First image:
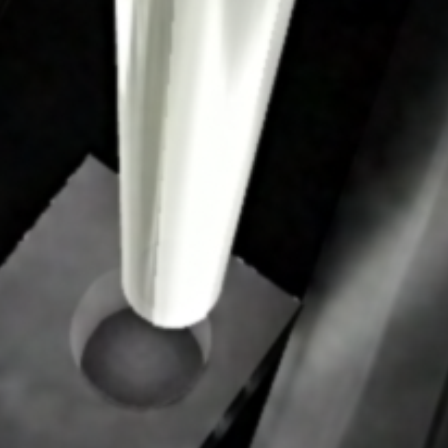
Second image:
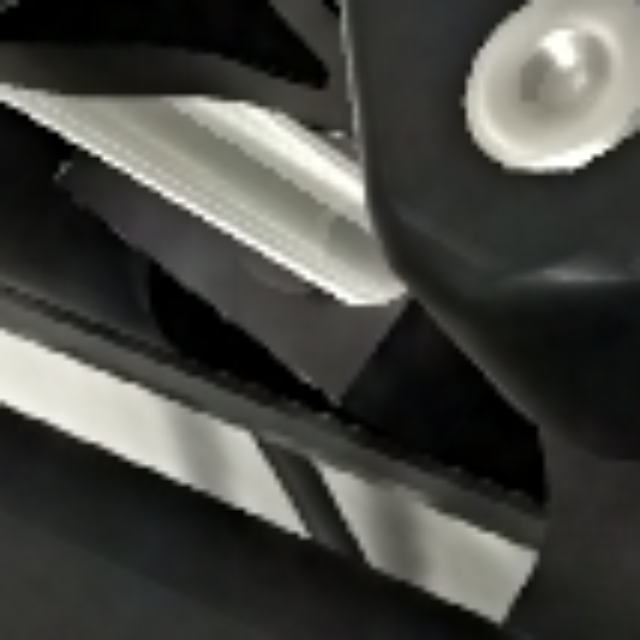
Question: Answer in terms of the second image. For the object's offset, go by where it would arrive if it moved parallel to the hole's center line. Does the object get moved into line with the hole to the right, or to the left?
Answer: left
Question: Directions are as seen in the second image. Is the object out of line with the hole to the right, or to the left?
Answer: right
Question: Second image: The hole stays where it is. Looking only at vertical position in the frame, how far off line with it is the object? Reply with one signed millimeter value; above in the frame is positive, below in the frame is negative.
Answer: -3.5 mm
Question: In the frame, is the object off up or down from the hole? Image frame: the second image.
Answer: down
